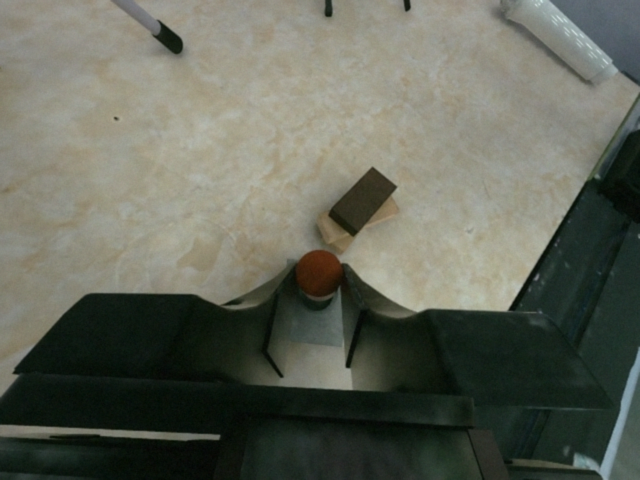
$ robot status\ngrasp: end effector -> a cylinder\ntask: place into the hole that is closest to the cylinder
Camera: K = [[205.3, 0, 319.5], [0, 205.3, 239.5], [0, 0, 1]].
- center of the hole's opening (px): [319, 291]
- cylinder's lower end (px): [319, 280]
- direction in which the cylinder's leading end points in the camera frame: [0.01, 0.37, 0.93]
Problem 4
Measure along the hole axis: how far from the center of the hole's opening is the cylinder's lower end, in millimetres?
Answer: Unclear when looking along the axis: about 2 to 20 mm. A side view would settle it.
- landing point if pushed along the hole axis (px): [318, 281]
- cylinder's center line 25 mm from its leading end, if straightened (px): [325, 276]
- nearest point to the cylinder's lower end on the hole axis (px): [320, 290]
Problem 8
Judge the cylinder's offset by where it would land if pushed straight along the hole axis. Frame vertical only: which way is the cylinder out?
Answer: Toward the top
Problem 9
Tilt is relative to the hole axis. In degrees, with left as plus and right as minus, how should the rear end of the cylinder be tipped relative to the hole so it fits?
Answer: -9.4°
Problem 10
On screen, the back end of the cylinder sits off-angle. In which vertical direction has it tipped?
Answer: Up
